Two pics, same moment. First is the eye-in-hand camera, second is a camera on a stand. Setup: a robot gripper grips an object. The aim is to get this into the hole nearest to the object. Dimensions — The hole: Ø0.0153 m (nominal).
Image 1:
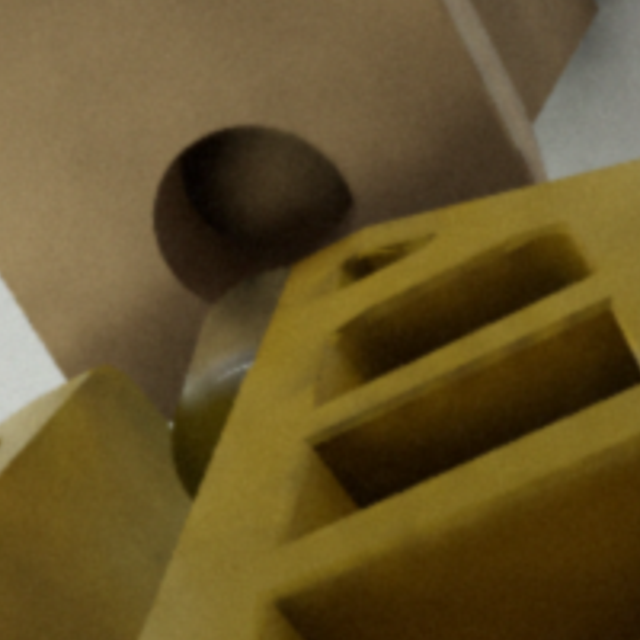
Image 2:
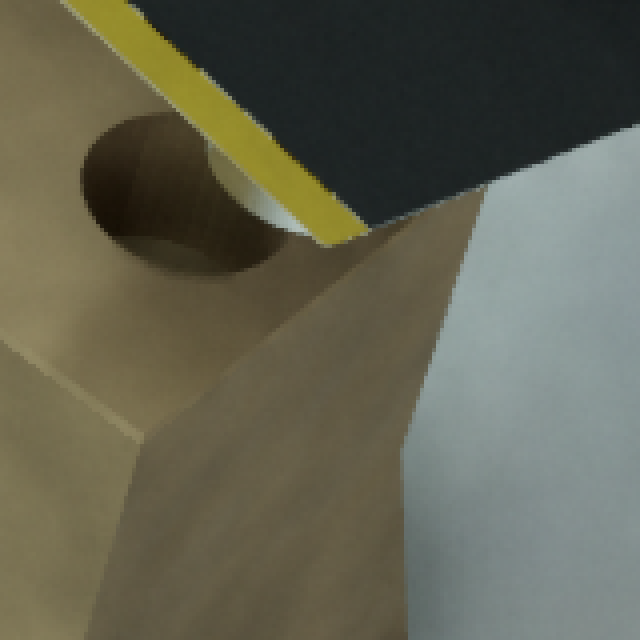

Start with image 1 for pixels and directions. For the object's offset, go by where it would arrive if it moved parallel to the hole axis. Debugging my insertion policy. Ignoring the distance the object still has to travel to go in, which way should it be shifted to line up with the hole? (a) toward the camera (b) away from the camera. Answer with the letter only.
a

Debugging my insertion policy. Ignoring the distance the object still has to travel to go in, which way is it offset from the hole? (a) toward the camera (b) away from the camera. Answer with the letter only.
b

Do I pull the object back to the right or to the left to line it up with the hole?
left

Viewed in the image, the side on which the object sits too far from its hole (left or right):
Right

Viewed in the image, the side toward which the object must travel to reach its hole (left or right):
Left
